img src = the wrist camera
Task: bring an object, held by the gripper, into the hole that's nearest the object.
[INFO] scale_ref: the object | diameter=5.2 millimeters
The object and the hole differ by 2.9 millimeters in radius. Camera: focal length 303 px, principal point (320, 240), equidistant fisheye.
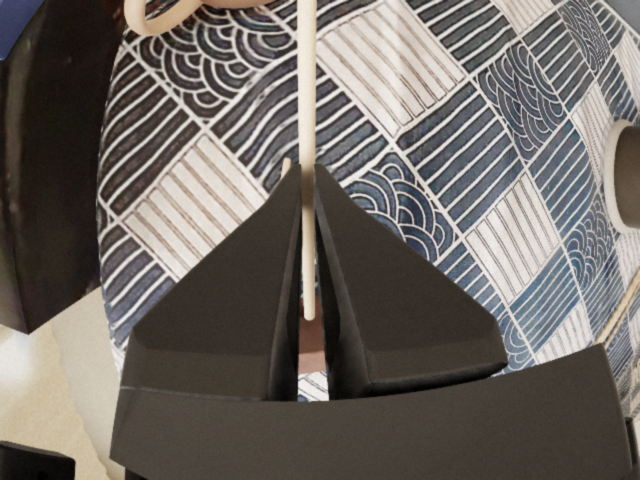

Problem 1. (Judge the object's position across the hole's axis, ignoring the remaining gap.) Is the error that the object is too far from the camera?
No
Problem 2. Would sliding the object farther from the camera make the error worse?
No
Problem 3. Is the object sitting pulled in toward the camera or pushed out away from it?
Pulled in toward the camera, 7 mm.
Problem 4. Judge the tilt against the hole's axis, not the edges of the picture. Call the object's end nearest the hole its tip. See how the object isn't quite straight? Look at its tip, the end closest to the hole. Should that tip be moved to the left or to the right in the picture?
Left
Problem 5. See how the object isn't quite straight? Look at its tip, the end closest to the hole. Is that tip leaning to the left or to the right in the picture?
Right
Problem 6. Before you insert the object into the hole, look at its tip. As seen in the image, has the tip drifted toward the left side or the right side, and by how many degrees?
The right side, 9 degrees
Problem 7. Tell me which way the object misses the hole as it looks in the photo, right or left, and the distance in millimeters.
Right, 2 millimeters
